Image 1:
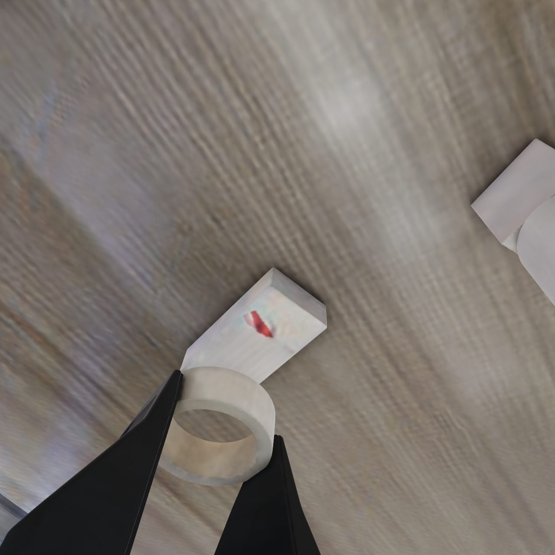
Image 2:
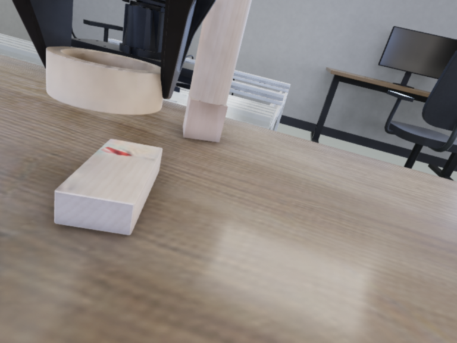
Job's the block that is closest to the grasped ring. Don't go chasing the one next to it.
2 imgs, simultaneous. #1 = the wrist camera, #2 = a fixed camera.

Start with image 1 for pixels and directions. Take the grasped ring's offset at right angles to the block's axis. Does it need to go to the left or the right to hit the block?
right
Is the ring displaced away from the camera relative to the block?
Yes
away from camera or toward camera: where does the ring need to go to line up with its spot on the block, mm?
toward camera, 3.4 mm
